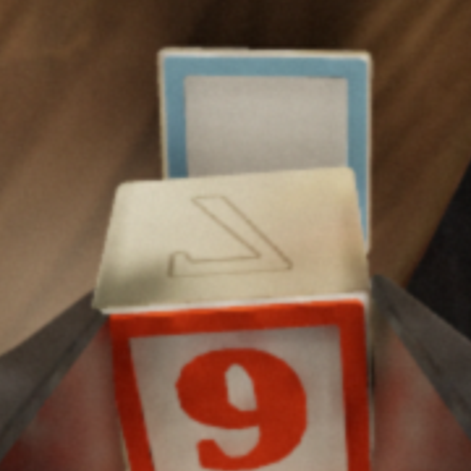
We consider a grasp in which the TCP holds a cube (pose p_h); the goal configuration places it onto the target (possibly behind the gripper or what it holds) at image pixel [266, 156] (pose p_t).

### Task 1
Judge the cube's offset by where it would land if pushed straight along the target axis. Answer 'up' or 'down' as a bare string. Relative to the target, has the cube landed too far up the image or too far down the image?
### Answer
down
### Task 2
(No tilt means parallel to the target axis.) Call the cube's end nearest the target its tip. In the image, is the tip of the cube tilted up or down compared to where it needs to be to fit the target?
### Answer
up
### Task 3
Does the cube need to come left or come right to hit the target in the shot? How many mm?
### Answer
Right, 2.9 mm
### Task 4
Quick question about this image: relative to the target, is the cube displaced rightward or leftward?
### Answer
It's displaced leftward.
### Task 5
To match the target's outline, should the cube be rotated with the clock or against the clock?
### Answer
with
